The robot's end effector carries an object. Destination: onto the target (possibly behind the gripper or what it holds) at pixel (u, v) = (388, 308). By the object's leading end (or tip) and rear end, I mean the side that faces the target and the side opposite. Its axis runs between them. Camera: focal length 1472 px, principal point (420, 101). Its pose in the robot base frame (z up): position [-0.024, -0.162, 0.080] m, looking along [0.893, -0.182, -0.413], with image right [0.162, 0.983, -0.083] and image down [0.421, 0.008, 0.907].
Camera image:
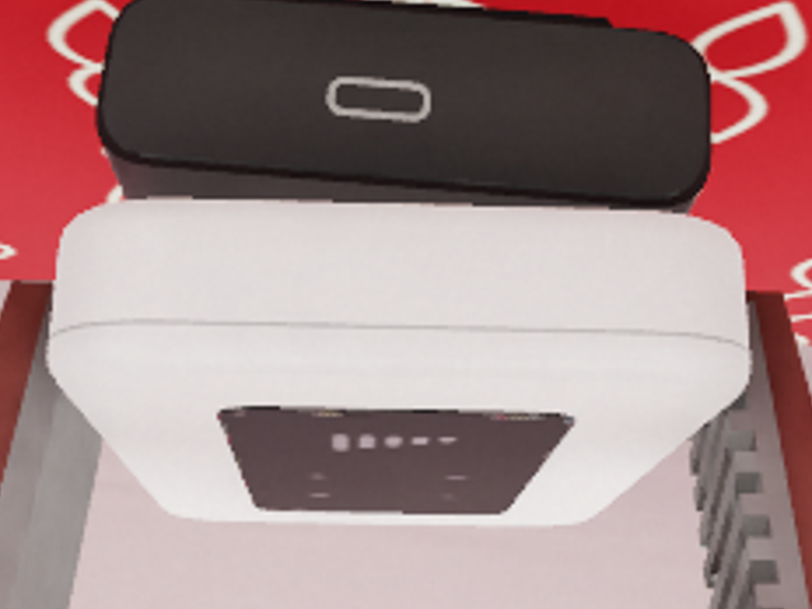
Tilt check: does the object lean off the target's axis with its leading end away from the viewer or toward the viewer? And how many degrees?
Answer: toward, 1°
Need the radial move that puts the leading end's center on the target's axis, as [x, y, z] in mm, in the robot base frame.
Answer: [3.3, -1.3, 0.0]
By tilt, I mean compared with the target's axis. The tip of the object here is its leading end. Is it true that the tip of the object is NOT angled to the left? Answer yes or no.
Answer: no
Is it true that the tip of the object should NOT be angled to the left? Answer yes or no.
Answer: yes
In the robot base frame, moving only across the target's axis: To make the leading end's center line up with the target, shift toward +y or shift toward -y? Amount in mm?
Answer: -y, 1 mm
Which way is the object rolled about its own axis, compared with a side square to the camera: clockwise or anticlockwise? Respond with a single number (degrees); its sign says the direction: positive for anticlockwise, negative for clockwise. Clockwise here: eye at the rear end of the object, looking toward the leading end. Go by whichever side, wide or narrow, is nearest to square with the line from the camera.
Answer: -1
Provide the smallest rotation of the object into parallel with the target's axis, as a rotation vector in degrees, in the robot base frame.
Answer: [4, -2, 0]
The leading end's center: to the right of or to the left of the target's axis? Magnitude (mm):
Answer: right, 1 mm
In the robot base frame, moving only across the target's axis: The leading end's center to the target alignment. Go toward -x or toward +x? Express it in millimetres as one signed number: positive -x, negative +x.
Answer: -3
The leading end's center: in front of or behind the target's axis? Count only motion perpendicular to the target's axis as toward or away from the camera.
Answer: in front
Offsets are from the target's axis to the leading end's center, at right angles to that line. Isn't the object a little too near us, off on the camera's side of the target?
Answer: Yes
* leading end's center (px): (390, 340)
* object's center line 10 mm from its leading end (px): (388, 432)
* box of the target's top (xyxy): [102, 156, 687, 406]
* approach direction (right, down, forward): [0.08, -0.91, 0.41]
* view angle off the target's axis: 74°
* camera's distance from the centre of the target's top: 16.8 cm
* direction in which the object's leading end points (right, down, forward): [0.01, -0.92, 0.39]
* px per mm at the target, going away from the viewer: 2.5
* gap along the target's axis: 5 mm
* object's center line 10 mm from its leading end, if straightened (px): (381, 431)
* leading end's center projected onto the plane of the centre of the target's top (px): (394, 300)
